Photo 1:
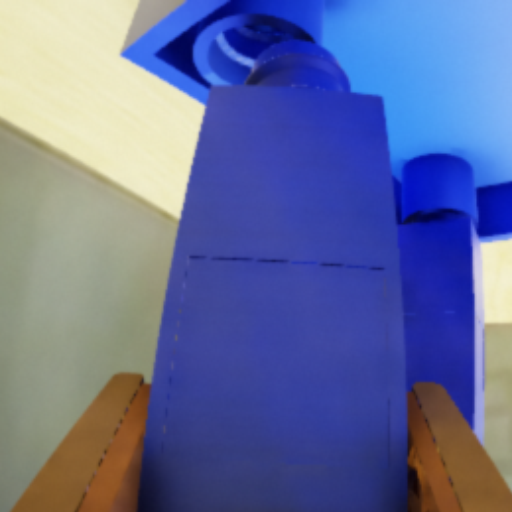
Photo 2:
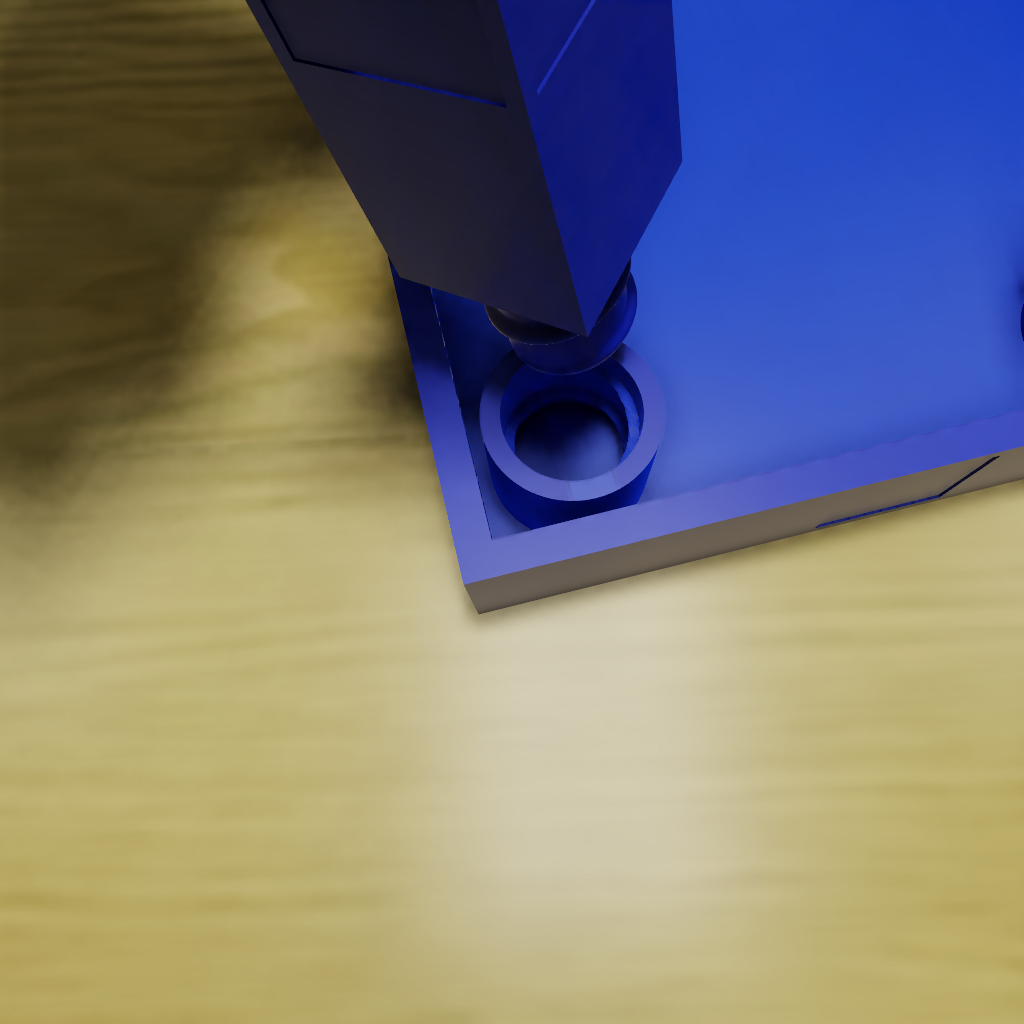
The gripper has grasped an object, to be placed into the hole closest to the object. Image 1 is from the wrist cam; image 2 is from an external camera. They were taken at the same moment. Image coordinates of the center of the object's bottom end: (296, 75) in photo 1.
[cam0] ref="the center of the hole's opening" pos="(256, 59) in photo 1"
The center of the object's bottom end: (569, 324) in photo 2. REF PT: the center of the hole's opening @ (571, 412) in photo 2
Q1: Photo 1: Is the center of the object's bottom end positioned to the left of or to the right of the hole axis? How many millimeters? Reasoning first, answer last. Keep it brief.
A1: Leading end at (296, 75), hole at (256, 59)
Gap along the axis ≈ 9.7 mm
Pushed straight in, it lands at (299, 46)
Its miss has a component of 40.4 px to the right
Scale that way ≈ 4.19 px/mm
Offset = 40.4 / 4.19 = 9.6 mm
Answer: right, 9.6 mm
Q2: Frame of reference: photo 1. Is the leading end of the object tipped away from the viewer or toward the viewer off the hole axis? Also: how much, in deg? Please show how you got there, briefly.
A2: If it were straight, the object would be seen about 47° from end-on
It's seen about 35° from end-on
Its back end leans 47 - 35 = 12° toward the viewer, so its leading end points away from the viewer
Answer: away, 12 degrees
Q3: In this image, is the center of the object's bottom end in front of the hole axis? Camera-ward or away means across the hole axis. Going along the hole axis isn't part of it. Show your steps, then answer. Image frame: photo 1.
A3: Photo 1: leading end at (296, 75), hole at (256, 59)
Photo 2: leading end at (569, 324), hole at (571, 412)
Let g be the gap along the axis, d the offset away from photo 1's camera, and s the offset to the right in photo 1
s ≈ 9.7 mm
In photo 1 it looks 2.4 mm out along the axis: 0.72 g + 0.69 d - 0.04 s = 2.4
In photo 2 it looks -1.1 mm across the axis (right is positive): 0.89 d + 0.45 s = -1.1
Solving: g = 9.8 mm, d = -6.1 mm
Answer: yes
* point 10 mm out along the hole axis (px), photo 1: (252, 88)
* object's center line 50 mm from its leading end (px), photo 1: (285, 252)
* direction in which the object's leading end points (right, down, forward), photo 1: [0.05, -0.94, 0.33]
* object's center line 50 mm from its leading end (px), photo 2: (494, 70)
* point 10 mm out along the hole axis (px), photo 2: (573, 388)
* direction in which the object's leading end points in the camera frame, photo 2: [0.23, 0.37, 0.90]
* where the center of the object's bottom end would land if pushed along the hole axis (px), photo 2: (568, 351)
